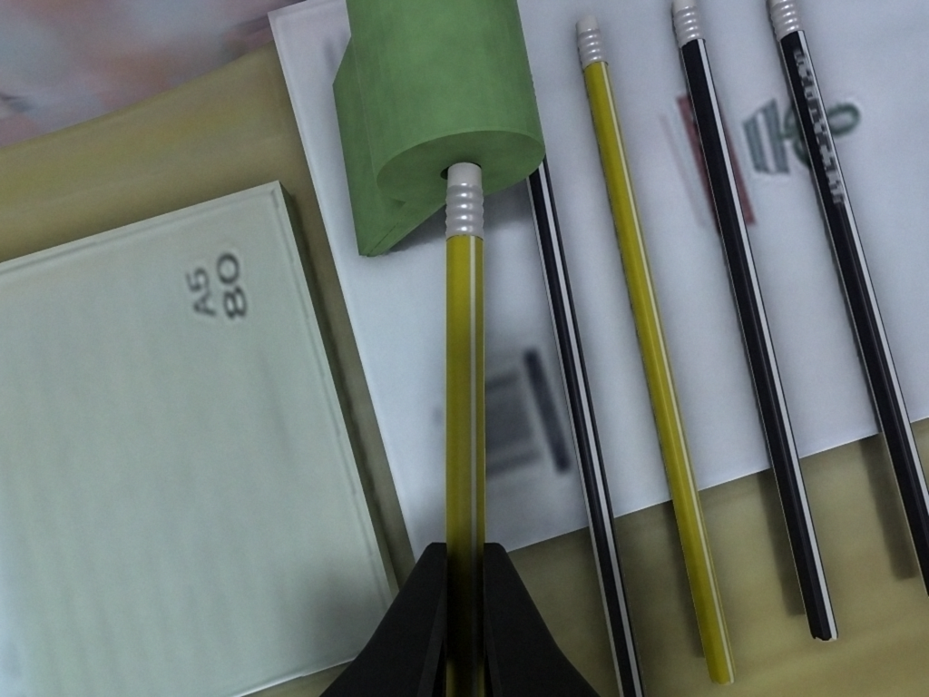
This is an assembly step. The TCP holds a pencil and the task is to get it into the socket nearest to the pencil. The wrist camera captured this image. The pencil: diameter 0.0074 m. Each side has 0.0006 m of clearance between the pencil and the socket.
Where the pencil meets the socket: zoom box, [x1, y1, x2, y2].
[330, 80, 560, 310]
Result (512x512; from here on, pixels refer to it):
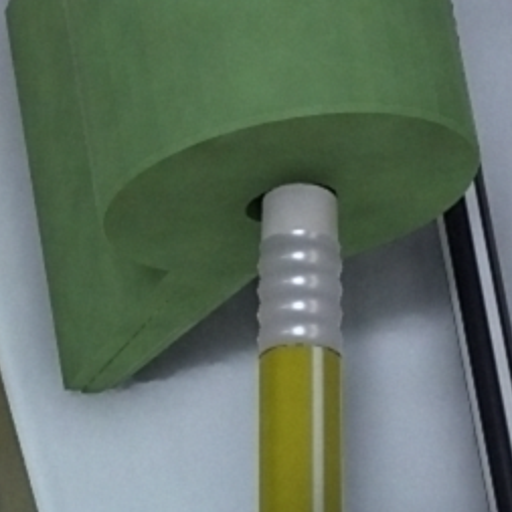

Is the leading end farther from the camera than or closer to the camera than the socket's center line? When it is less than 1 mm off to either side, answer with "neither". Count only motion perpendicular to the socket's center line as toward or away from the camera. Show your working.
Leading end at (299, 195), socket at (291, 203)
Gap along the axis ≈ 1.1 mm
Pushed straight in, it lands at (297, 183)
Its miss has a component of 18.5 px closer to the camera
Scale that way ≈ 4.36 px/mm
Offset = 18.5 / 4.36 = 4.2 mm
Answer: closer

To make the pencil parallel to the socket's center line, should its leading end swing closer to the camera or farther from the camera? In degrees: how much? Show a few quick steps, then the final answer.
If it were straight, the pencil would be seen about 68° from end-on
It's seen about 64° from end-on
Its back end leans 68 - 64 = 4° closer to the camera, so its leading end points farther from the camera
Answer: closer, 4 degrees

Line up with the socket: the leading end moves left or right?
left

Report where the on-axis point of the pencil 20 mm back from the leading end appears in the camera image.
(300, 410)

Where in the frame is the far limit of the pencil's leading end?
(302, 211)

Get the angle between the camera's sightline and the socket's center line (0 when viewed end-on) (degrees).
68 degrees

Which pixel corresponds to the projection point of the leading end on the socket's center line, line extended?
(293, 214)
